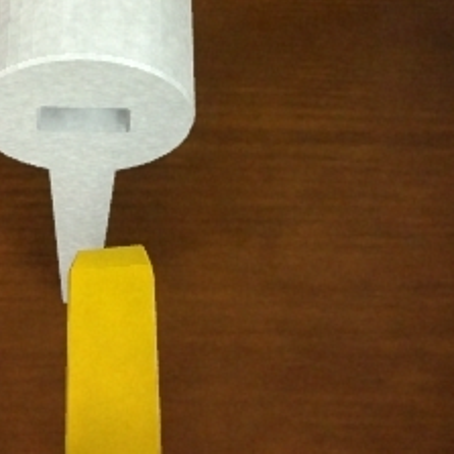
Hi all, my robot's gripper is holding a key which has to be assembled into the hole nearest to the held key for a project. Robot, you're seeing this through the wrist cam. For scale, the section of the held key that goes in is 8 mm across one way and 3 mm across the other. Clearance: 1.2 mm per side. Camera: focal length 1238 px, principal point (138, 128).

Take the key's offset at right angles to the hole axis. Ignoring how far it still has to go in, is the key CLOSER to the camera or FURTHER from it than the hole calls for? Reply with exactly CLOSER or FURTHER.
CLOSER
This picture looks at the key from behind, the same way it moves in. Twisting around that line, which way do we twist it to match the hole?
Clockwise.
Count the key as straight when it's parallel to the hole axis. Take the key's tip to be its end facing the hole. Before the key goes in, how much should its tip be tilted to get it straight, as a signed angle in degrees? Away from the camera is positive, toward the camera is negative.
-10°
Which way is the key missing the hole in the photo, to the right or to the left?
It's missing it to the right.
